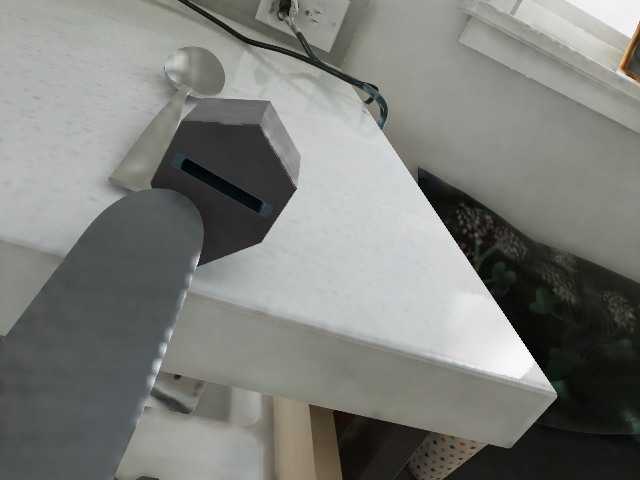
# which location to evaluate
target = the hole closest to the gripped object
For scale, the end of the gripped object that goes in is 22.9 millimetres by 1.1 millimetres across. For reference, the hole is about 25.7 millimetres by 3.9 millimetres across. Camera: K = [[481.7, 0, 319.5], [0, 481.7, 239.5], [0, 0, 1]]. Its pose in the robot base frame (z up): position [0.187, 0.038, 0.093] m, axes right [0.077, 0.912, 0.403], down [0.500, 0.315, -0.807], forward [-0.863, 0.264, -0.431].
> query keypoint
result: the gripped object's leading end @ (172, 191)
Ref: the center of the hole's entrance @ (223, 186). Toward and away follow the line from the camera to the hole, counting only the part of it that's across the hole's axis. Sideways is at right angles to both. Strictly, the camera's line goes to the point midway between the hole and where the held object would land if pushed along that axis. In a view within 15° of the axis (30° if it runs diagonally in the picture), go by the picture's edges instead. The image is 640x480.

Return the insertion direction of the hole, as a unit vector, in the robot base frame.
[-1.00, 0.09, 0.00]

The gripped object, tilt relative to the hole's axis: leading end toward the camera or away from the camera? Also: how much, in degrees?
Toward, 5 deg

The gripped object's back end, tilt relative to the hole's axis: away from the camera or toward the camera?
Away

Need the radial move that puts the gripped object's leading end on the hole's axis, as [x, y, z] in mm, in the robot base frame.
[0.9, 10.5, -0.5]

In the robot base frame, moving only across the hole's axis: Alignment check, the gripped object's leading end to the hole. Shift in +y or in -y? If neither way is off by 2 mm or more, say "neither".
+y

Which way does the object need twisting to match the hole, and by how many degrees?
Clockwise, 14°

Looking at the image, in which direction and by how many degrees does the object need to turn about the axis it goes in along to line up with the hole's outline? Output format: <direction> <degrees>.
clockwise 14
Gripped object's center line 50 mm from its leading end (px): (91, 337)
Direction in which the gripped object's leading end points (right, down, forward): [0.01, -0.56, 0.83]
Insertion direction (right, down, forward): [0.00, -0.47, 0.88]
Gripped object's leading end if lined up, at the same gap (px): (212, 209)
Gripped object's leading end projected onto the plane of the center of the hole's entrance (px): (188, 170)
